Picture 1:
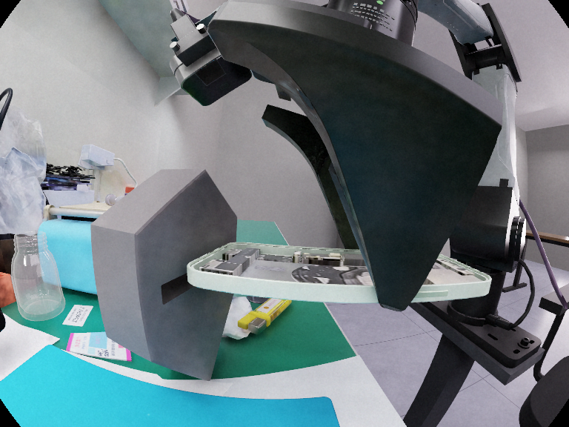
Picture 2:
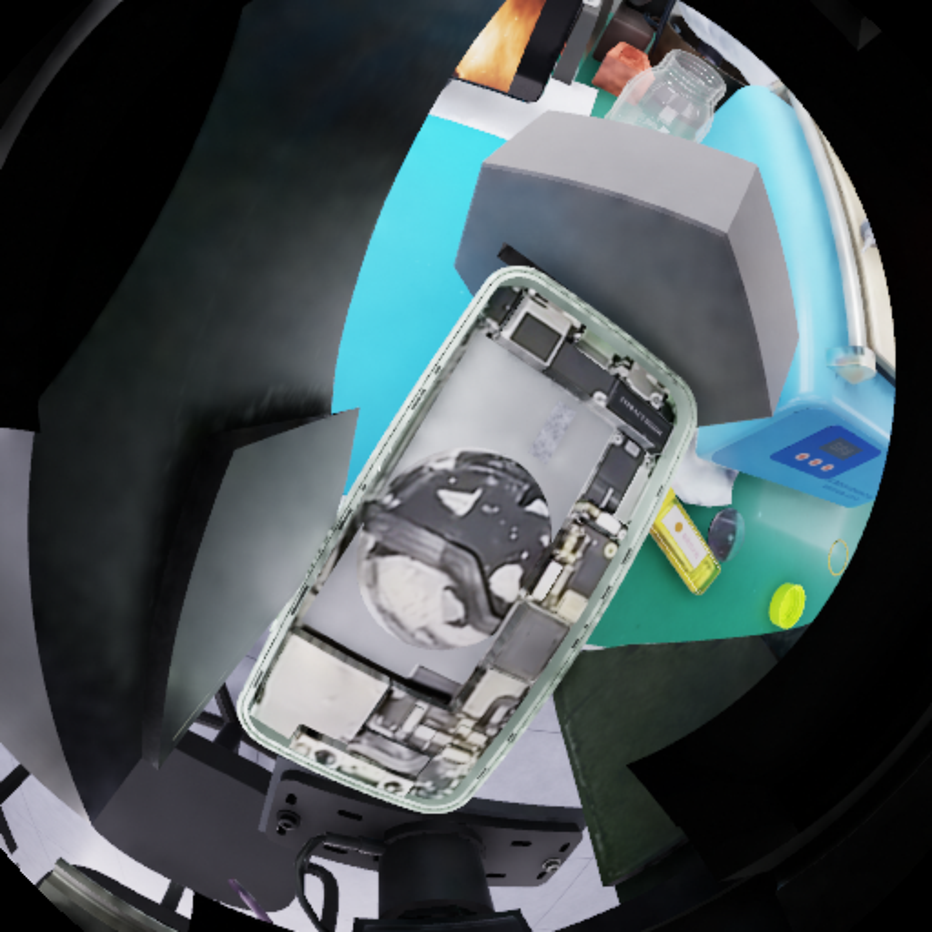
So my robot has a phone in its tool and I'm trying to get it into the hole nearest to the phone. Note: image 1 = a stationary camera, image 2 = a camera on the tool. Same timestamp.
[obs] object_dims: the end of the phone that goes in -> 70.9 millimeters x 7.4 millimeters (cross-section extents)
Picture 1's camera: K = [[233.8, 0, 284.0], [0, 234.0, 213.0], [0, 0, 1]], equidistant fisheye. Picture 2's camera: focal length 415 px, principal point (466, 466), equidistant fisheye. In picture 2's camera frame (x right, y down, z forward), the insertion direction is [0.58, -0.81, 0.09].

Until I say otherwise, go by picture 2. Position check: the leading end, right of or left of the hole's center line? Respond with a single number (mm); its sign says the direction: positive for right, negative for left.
5
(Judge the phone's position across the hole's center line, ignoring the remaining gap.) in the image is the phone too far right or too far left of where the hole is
too far right
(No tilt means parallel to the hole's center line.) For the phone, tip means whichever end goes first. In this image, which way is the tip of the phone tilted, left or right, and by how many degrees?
Left, 4 degrees
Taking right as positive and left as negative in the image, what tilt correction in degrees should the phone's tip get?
4°
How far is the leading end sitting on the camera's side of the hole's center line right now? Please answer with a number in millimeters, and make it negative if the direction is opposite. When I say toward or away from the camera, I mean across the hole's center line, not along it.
8
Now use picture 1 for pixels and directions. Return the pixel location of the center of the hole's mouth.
(202, 273)
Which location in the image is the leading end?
(210, 257)
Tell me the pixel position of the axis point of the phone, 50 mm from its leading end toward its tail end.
(300, 266)
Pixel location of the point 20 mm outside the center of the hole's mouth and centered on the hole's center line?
(234, 279)
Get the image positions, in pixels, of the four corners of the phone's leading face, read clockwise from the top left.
(184, 264), (228, 242), (228, 253), (184, 279)
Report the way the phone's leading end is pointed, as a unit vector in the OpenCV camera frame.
[-0.99, -0.06, 0.12]
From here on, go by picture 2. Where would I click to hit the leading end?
(613, 330)
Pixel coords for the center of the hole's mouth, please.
(598, 324)
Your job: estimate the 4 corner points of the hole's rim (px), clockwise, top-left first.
(503, 241), (690, 399), (673, 403), (496, 257)
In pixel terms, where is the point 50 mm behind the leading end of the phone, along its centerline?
(526, 486)
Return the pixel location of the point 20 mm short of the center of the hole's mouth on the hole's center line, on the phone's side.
(564, 373)
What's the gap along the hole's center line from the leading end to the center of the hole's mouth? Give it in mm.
4 mm
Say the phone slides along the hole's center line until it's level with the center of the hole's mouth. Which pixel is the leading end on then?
(619, 320)
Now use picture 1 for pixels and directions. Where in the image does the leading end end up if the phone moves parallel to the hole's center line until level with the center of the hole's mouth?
(204, 256)
